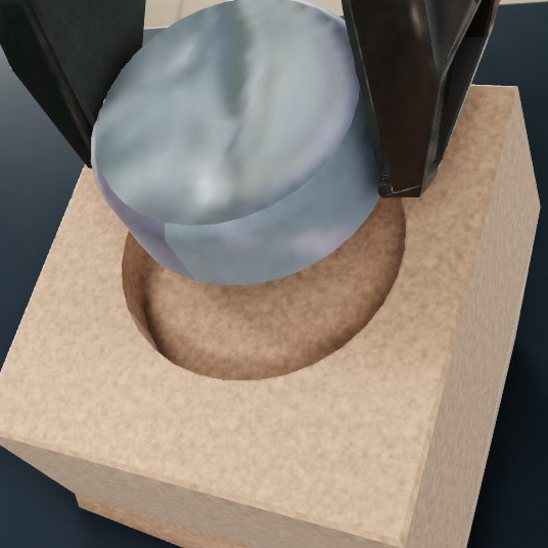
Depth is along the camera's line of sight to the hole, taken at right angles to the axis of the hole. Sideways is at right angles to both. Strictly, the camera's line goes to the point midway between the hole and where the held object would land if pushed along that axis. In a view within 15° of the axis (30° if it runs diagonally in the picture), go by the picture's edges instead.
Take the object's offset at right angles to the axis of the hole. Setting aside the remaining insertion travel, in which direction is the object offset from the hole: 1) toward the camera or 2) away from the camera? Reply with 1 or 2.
2

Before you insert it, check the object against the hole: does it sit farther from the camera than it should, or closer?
Farther

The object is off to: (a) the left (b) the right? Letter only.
b

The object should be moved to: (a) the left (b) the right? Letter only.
a

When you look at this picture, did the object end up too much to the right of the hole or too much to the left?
right
